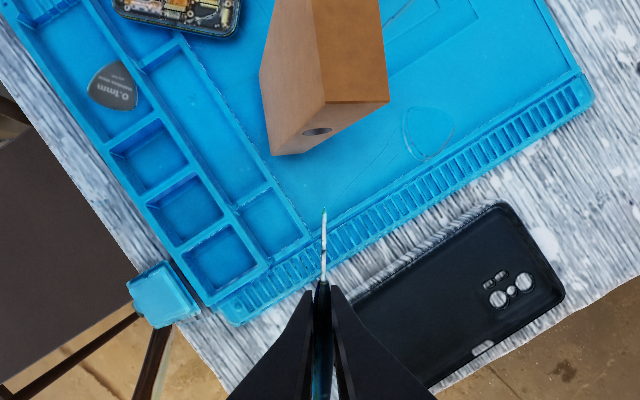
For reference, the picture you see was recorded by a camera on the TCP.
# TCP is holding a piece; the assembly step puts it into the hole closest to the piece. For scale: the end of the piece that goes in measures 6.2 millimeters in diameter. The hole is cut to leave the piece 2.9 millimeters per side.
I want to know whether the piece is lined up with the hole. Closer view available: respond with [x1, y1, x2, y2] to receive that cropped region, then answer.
[220, 70, 420, 270]
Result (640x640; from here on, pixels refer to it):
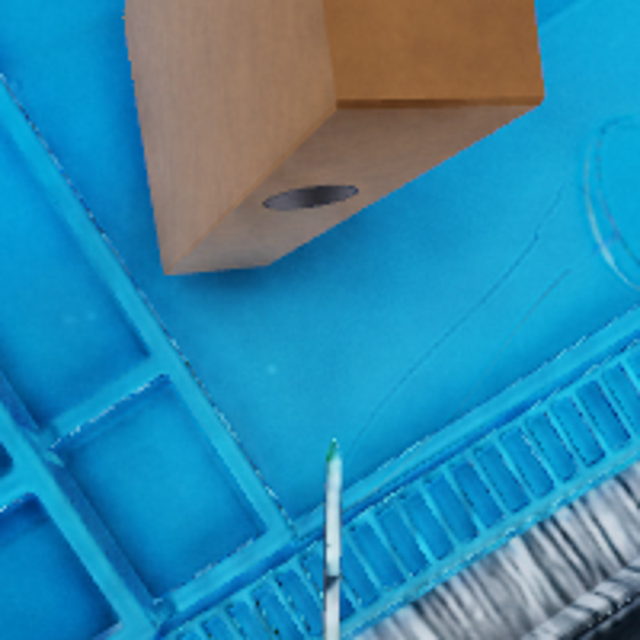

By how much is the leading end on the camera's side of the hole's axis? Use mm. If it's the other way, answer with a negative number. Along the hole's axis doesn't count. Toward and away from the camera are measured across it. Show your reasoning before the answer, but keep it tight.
Leading end at (334, 439), hole at (310, 197)
Gap along the axis ≈ 33.7 mm
Pushed straight in, it lands at (300, 205)
Its miss has a component of 6.1 px away from the camera
Scale that way ≈ 1.5 px/mm
Offset = 6.1 / 1.5 = 4.1 mm
Final answer: -4.1

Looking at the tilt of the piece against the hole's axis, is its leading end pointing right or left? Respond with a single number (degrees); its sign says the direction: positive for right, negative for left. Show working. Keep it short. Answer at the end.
Leading end at (334, 439)
20 mm back along its center line: (331, 578)
If it were straight, that would be at (353, 573)
The difference has a component of 21.7 px left
At about 6.87 px/mm, that's 21.7 / 6.87 = 3.2 mm
Its tail end leans asin(3.2 / 20) = 9° that way, so its leading end points right
Final answer: +9
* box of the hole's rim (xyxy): [266, 185, 354, 208]
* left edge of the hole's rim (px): (266, 204)
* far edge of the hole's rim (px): (311, 206)
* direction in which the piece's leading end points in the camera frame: [0.02, -1.00, 0.04]
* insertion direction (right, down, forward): [-0.14, -0.99, -0.07]
